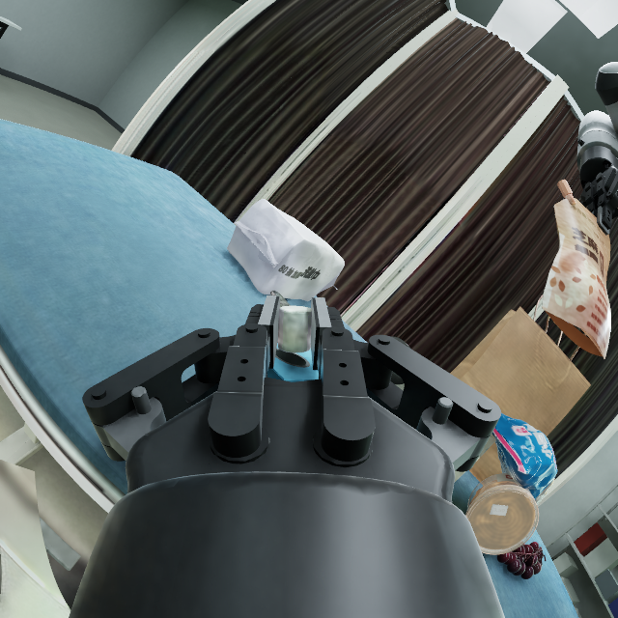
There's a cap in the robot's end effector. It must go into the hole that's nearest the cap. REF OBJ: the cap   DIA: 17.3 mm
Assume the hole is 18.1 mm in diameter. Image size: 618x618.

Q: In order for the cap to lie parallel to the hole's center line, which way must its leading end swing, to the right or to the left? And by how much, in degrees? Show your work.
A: Leading end at (294,348)
20 mm back along its center line: (295,311)
If it were straight, that would be at (307,313)
The difference has a component of 12.1 px to the left
At about 1.94 px/mm, that's 12.1 / 1.94 = 6.2 mm
Its back end leans asin(6.2 / 20) = 18° that way, so its leading end points to the right
Answer: left, 18°
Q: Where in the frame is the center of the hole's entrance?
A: (290,357)
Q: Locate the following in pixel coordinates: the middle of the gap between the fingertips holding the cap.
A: (294,319)
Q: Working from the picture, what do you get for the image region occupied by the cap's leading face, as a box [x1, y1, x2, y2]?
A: [277, 343, 310, 353]
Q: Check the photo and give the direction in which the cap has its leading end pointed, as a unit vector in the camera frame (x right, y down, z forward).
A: [-0.05, 0.99, 0.16]
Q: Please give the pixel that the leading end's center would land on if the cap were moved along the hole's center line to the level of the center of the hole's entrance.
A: (290,357)
